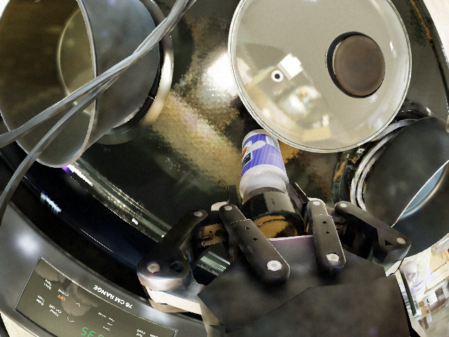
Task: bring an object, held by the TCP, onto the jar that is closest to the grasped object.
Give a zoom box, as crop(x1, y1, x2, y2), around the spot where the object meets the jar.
crop(220, 130, 340, 250)
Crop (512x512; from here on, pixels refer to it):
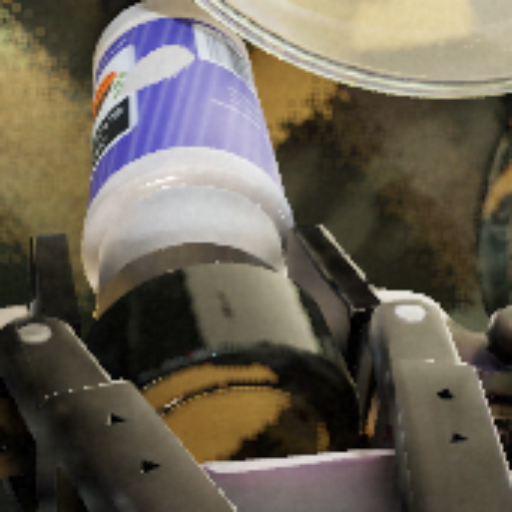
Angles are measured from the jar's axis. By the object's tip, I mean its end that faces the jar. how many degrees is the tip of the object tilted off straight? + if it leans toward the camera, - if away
-5°
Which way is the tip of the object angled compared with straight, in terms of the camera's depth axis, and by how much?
Away from the camera, 5°
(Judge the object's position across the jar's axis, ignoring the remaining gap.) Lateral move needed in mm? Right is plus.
-1.2 mm
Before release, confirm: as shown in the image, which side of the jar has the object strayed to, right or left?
Right
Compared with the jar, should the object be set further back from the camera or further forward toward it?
Further back
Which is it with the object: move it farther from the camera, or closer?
Move it farther from the camera, 6.7 mm.
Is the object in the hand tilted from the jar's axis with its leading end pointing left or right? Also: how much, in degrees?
7° left
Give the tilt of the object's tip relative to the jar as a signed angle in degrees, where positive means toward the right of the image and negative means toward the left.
-7°
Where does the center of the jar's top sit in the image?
(194, 320)
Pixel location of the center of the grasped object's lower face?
(204, 368)
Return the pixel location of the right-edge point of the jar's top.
(294, 311)
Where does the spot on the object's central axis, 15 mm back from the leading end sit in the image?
(220, 431)
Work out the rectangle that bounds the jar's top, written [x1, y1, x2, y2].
[95, 243, 292, 386]
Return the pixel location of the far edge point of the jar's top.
(199, 386)
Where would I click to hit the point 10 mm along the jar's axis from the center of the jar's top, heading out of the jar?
(197, 359)
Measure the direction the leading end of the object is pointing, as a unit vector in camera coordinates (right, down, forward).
[0.00, -0.47, 0.88]
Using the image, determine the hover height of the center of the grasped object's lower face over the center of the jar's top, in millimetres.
18.5
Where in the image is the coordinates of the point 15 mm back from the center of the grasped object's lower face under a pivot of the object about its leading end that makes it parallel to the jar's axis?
(208, 437)
